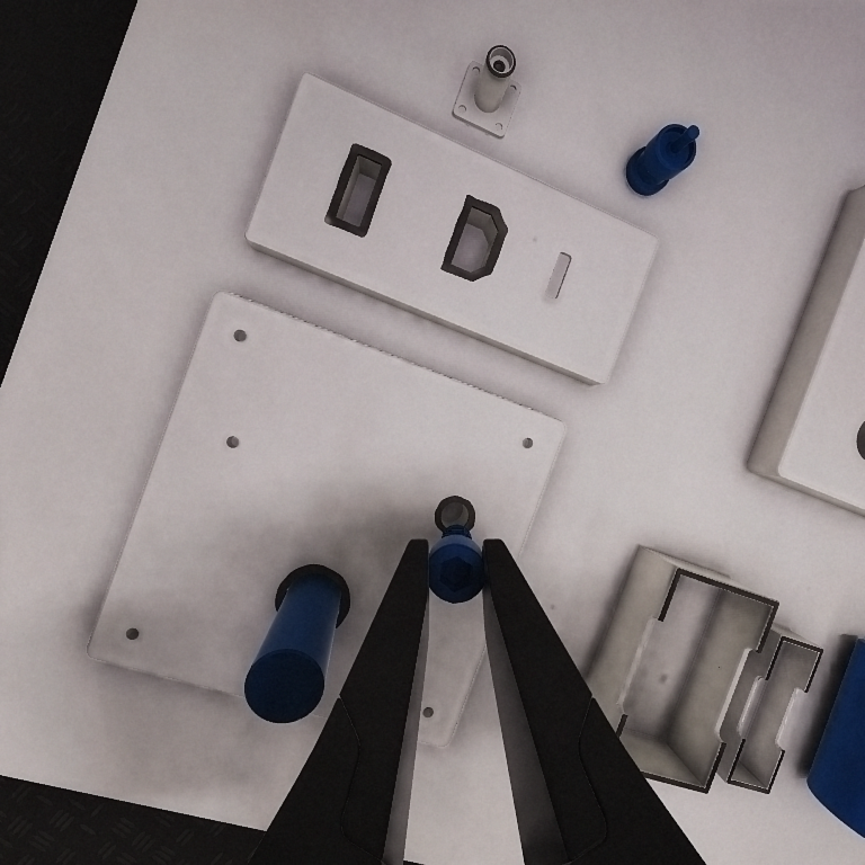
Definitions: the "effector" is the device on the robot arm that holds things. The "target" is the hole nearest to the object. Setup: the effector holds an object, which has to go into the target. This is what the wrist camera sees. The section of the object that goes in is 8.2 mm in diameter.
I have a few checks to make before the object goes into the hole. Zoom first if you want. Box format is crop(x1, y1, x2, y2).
crop(380, 490, 510, 620)
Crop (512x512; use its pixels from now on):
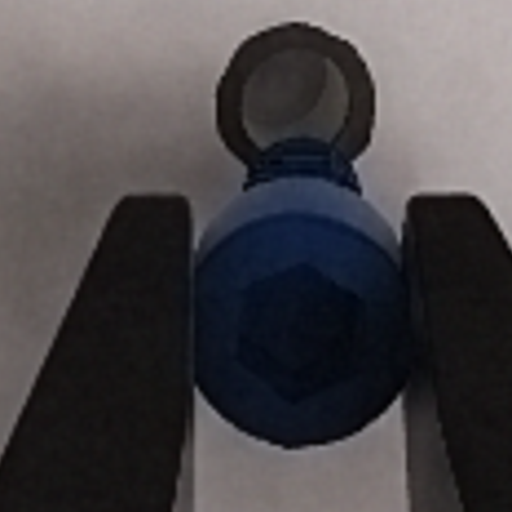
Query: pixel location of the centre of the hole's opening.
(296, 105)
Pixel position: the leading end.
(302, 192)
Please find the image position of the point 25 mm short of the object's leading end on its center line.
(298, 313)
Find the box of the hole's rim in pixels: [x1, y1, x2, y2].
[240, 50, 351, 160]
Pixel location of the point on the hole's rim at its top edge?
(296, 48)
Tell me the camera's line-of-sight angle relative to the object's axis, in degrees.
15°
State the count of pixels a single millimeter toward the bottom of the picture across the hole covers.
12.7
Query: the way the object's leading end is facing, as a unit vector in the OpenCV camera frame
[0.06, -0.02, 1.00]
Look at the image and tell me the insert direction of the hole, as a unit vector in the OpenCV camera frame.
[-0.13, -0.06, 0.99]
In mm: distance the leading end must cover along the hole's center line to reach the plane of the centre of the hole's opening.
12.9 mm
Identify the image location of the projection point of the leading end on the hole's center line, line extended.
(329, 151)
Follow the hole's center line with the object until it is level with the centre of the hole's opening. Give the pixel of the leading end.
(271, 142)
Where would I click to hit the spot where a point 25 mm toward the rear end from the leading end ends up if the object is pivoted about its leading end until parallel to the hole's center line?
(384, 329)
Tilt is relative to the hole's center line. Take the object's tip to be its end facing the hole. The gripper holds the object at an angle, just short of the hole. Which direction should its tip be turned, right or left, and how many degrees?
Left, 11 degrees
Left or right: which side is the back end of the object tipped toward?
Left
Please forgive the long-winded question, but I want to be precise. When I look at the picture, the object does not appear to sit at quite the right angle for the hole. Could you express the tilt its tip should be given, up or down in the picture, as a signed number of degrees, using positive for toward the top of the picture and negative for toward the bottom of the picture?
+2°
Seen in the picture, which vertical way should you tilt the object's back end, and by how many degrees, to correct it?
Down, 2°
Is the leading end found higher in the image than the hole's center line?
no
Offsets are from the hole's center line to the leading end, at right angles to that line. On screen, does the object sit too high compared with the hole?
No
